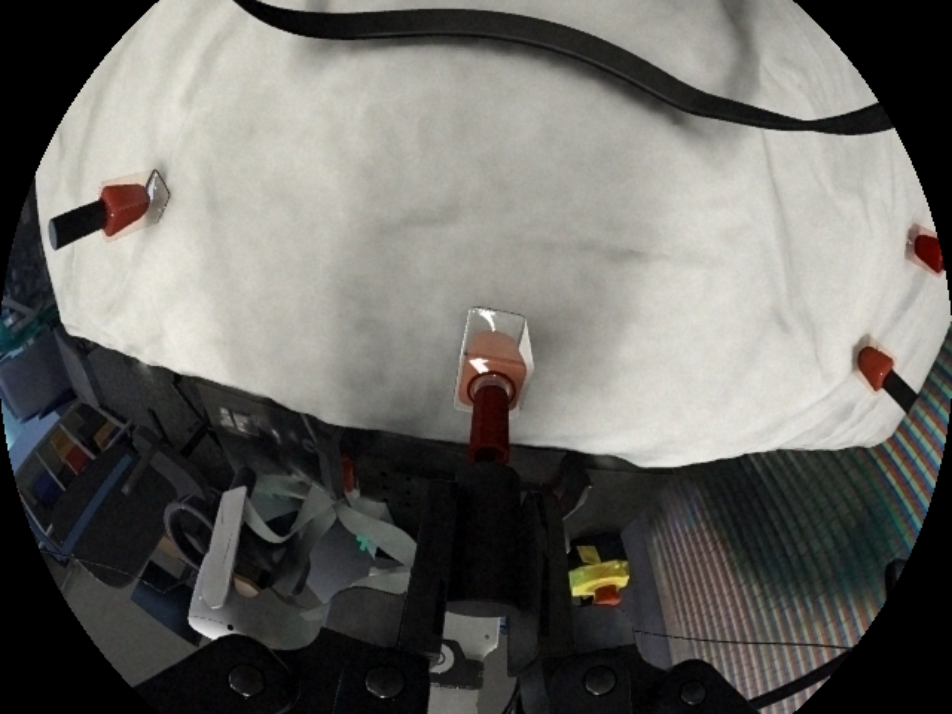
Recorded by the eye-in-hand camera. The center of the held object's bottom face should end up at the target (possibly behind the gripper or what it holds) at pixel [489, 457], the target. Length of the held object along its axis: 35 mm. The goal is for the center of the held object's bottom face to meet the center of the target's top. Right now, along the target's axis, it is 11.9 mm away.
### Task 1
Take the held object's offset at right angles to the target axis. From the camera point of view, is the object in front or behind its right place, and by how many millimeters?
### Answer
In front, 4.4 mm
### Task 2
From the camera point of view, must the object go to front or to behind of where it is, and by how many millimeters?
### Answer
To behind, 4.4 mm
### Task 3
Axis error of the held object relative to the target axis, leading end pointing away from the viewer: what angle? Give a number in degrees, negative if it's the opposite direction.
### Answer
-1
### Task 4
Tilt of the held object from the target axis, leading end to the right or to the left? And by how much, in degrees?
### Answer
1° right
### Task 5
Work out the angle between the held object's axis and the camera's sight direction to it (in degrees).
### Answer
54
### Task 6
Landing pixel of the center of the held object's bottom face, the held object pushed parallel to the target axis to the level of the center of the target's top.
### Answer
(489, 447)
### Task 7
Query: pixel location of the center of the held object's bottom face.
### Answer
(488, 480)
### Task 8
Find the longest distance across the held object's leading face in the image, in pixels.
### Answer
64
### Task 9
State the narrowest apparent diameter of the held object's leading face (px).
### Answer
37
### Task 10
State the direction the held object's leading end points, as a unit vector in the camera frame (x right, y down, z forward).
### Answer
[0.07, -0.54, 0.84]
